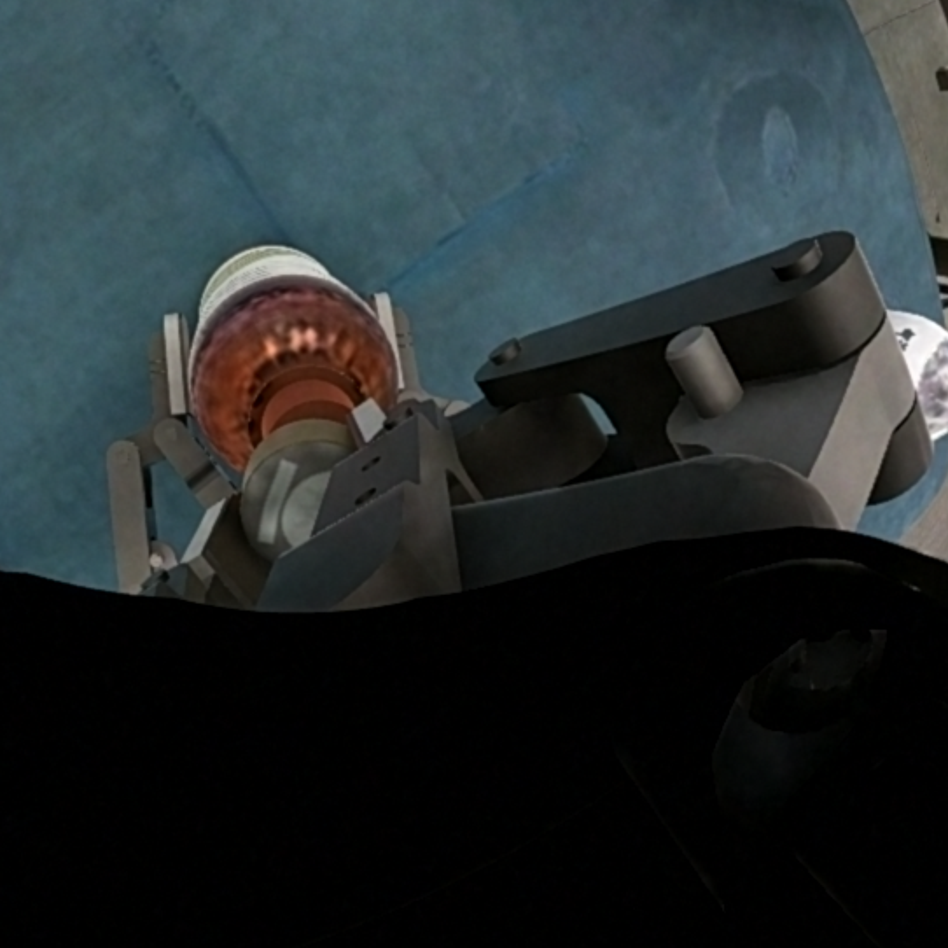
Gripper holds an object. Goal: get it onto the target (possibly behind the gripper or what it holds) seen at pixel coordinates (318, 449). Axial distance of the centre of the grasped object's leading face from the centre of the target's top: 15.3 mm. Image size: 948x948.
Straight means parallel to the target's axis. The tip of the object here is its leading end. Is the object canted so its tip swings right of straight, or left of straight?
Right
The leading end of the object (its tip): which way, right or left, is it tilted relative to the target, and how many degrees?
Right, 4°
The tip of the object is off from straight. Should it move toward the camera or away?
toward
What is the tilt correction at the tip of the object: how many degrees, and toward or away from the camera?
11° toward the camera
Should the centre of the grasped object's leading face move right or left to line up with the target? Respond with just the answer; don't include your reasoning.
right
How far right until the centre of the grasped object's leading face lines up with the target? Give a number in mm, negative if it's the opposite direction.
3.5
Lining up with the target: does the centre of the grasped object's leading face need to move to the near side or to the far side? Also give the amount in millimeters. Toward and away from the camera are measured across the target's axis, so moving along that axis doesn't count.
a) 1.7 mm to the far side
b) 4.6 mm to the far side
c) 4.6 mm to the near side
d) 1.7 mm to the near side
d
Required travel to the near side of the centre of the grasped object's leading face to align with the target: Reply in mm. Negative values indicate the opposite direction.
1.7
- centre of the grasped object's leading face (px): [314, 487]
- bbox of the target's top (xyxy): [266, 400, 369, 496]
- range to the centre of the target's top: 15.9 cm
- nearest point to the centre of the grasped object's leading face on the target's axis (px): [328, 476]
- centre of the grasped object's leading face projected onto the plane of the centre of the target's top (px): [306, 459]
